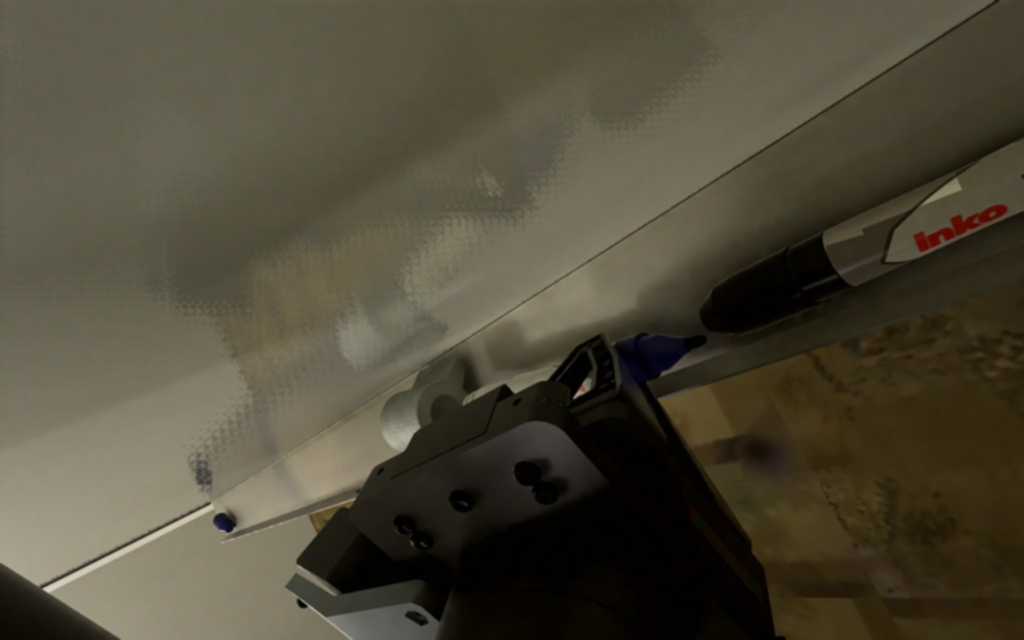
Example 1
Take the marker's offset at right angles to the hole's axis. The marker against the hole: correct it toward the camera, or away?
toward the camera
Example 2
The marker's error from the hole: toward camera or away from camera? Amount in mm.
Away from camera, 4.9 mm.
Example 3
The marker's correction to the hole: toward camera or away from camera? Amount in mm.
Toward camera, 4.9 mm.
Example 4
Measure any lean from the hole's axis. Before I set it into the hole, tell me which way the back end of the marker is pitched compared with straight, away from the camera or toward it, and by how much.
Away from the camera by 2°
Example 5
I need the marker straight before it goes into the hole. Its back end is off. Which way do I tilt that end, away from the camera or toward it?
Toward the camera.
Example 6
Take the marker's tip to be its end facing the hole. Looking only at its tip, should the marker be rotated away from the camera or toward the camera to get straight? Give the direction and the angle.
Away from the camera, 2°
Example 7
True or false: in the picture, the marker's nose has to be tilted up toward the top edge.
True
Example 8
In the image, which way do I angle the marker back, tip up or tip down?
Tip up
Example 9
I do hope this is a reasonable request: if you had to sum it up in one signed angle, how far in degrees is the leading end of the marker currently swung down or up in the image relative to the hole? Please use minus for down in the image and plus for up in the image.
-3°
